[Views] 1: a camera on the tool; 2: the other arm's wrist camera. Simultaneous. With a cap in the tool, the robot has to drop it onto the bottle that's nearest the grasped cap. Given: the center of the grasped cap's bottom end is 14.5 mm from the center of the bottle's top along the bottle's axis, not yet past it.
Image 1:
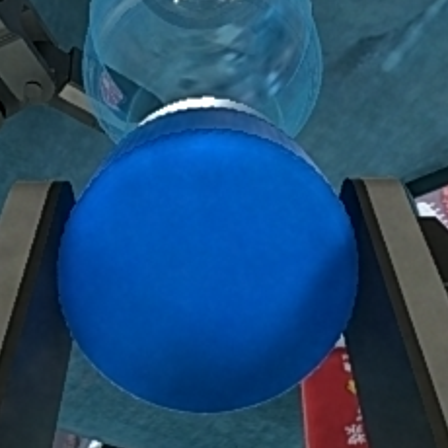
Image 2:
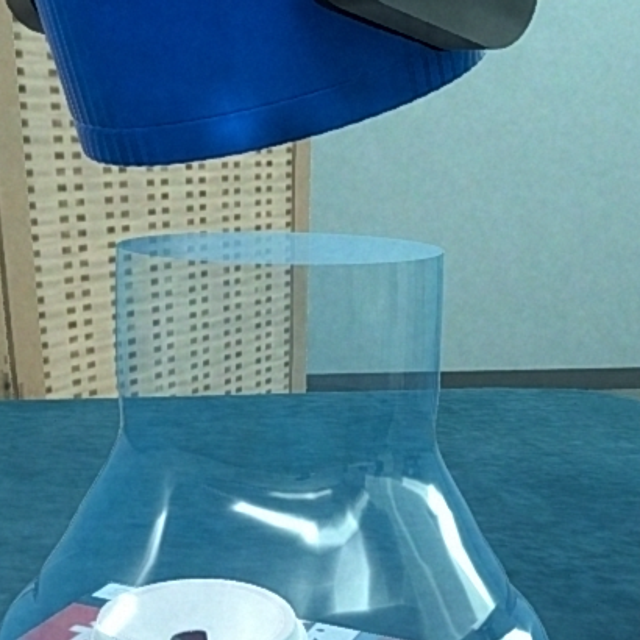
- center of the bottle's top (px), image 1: (206, 176)
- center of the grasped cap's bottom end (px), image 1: (207, 225)
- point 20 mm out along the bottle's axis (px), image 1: (208, 249)
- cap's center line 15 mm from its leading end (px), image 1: (209, 264)
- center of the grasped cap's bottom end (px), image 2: (281, 95)
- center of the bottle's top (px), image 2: (280, 244)
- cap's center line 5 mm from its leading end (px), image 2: (269, 42)
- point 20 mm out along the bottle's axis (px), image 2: (283, 35)
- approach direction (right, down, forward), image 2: [-0.01, 0.95, 0.32]
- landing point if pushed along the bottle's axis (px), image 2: (279, 244)
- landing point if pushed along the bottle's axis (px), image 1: (206, 175)
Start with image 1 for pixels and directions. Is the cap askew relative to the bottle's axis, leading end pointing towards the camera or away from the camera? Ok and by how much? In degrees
19° away
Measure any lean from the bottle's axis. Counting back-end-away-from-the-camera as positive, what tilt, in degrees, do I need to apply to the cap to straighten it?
19 degrees
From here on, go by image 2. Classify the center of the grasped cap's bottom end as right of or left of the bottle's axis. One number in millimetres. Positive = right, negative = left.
-0.1
